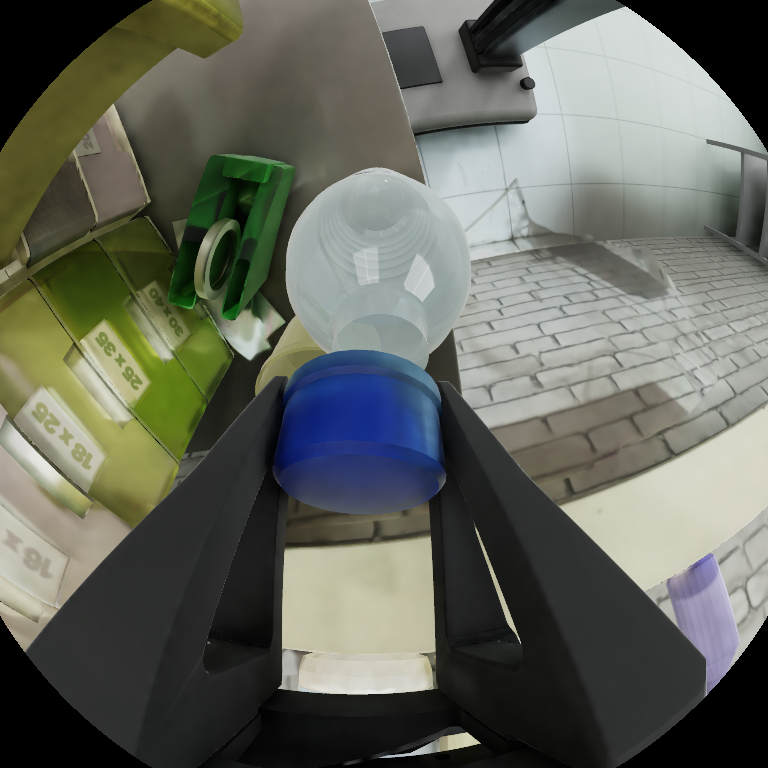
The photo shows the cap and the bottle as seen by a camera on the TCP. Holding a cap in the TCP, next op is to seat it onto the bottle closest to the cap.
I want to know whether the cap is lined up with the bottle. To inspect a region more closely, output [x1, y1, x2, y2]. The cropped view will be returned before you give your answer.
[230, 300, 480, 550]
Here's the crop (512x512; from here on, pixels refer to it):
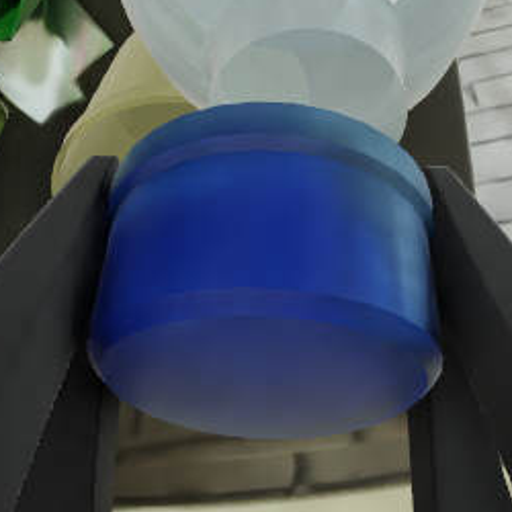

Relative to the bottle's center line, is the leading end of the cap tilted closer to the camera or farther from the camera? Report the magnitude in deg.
closer, 8.0 deg

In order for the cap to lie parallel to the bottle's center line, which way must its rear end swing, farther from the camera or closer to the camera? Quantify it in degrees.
closer, 8.0 deg

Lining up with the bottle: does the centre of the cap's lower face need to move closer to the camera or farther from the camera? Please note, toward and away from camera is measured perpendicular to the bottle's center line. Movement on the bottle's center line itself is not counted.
closer
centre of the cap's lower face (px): [270, 220]
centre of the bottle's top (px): [307, 117]
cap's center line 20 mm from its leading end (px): [263, 391]
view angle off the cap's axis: 53.3 deg
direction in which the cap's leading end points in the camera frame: [-0.01, -0.75, 0.66]
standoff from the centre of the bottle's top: 17.4 mm
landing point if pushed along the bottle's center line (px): [274, 126]
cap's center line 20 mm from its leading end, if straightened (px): [265, 378]
